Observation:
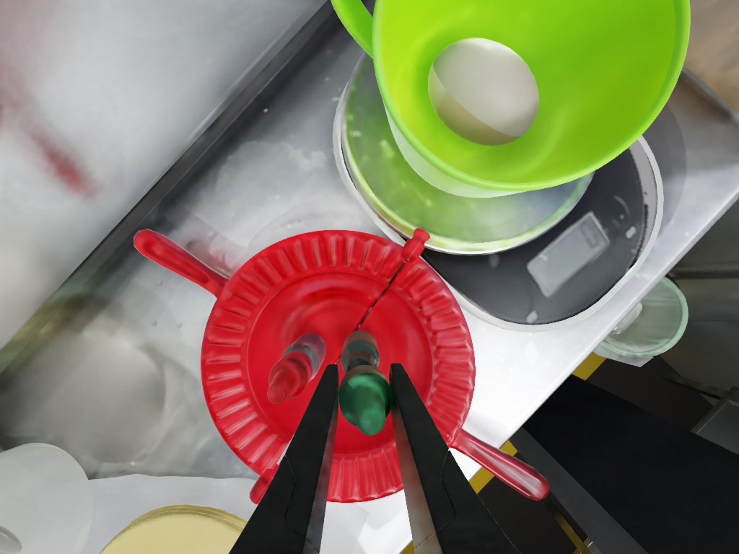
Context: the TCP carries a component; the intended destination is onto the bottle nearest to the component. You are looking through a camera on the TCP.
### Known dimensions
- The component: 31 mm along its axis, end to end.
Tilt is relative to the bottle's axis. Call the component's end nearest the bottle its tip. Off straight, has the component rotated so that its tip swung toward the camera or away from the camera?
Away from the camera
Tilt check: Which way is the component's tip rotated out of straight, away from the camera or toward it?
The tip is rotated 5° away from the camera.
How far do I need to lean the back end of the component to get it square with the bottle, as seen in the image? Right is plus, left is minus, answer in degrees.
-3°
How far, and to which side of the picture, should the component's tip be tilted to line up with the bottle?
3° to the right
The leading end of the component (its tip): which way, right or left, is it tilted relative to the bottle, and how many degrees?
Left, 3°
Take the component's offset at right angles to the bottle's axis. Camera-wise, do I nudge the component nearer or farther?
farther
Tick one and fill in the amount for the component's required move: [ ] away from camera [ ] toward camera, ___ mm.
Away from camera, 3 mm
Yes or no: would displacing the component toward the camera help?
No
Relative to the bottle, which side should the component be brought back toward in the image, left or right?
Left
